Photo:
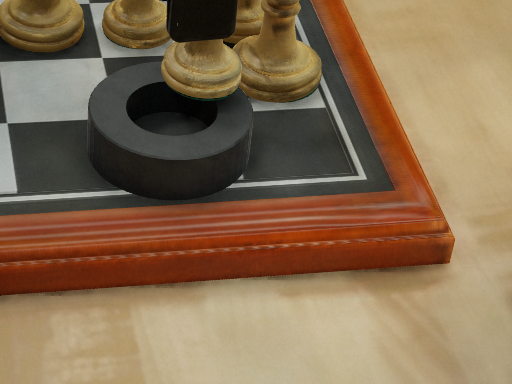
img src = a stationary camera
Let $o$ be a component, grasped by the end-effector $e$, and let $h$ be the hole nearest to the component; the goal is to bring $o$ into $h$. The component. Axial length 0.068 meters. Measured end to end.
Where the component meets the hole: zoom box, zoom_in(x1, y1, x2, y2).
zoom_in(90, 0, 340, 250)
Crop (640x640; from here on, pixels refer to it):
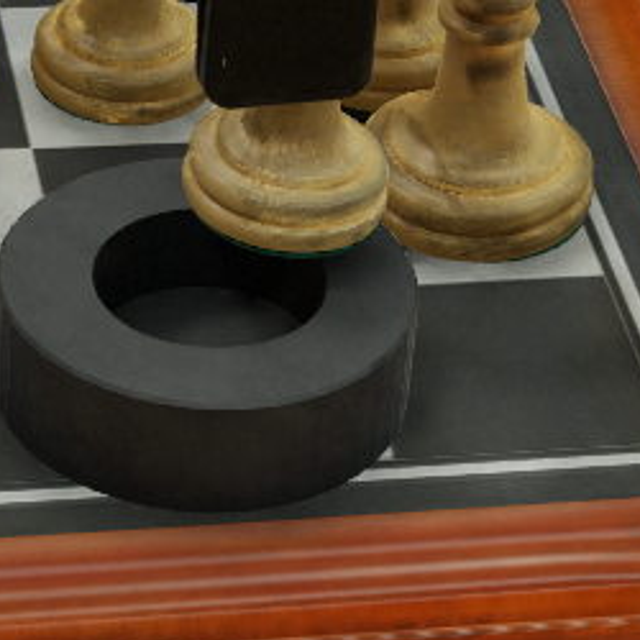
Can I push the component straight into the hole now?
Not yet. Tilt the component's tail end 3 degrees to the left, pivoting on its leading end. Move the component 9.4 mm to the left and 9.0 mm nearer to the camera. Then guide it straight in.
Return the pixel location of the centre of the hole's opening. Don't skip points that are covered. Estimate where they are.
[208, 275]
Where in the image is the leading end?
[283, 196]
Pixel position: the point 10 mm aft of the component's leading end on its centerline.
[292, 137]
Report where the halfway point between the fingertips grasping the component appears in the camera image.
[264, 32]
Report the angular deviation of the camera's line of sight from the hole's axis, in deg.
54
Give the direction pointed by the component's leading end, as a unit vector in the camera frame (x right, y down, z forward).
[-0.15, 0.77, 0.62]
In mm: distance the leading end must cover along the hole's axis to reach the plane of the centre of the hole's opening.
8.0 mm
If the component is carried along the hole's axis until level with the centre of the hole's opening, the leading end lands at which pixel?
[279, 243]
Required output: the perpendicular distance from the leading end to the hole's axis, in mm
13.0
